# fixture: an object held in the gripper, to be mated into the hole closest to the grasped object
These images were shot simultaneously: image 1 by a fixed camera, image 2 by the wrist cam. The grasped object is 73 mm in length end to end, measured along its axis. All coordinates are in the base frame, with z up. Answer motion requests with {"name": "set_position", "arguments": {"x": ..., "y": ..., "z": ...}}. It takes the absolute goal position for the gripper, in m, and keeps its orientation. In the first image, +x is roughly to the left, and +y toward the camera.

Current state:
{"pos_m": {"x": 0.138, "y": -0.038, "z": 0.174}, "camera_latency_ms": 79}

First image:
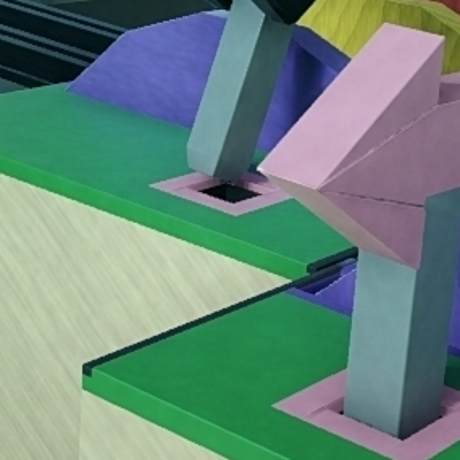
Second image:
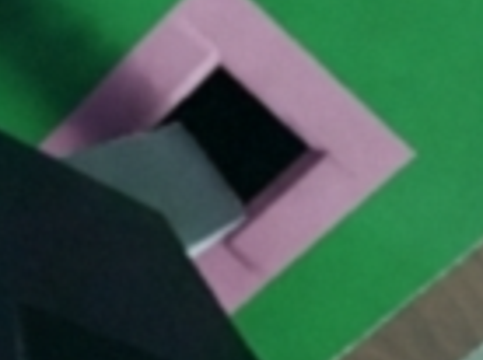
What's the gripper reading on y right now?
-0.038 m
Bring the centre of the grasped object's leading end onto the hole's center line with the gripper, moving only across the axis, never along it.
{"name": "set_position", "arguments": {"x": 0.134, "y": -0.036, "z": 0.174}}
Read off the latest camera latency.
79 ms
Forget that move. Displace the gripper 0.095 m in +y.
{"name": "set_position", "arguments": {"x": 0.138, "y": 0.057, "z": 0.174}}
